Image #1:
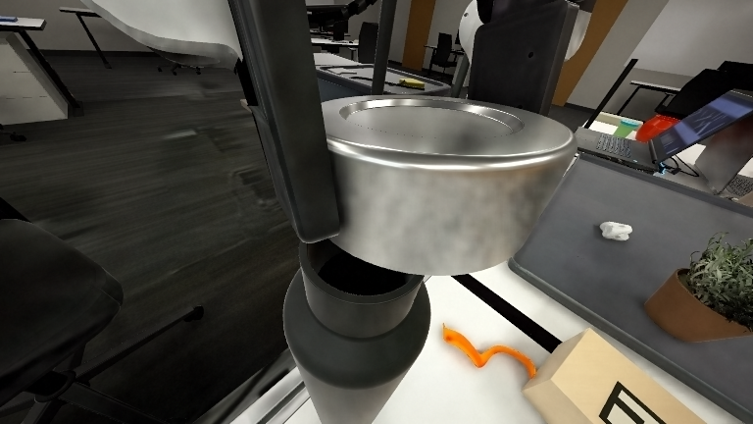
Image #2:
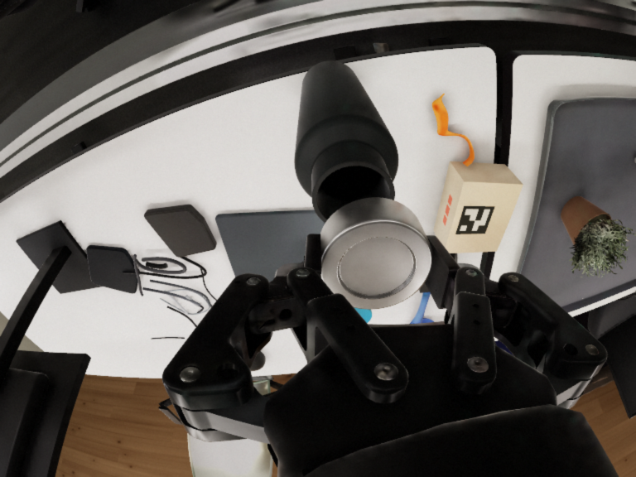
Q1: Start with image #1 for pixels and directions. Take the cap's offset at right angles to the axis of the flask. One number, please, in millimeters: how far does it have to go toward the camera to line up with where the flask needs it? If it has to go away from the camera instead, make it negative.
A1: -3 mm
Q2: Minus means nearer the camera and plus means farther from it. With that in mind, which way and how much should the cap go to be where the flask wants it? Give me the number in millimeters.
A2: +3 mm
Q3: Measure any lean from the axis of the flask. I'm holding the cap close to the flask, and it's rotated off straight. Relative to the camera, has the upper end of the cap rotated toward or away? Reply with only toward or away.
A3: away
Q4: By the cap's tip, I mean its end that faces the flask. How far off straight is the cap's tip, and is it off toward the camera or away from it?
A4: 4°, toward the camera
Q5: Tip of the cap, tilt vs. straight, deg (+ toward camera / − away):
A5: 4°
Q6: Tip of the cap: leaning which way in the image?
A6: Right
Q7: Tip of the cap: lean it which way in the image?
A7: Left
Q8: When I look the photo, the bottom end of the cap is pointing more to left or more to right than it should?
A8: right
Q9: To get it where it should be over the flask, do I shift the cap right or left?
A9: left
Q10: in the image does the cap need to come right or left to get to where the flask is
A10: left
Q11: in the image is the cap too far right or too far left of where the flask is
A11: too far right
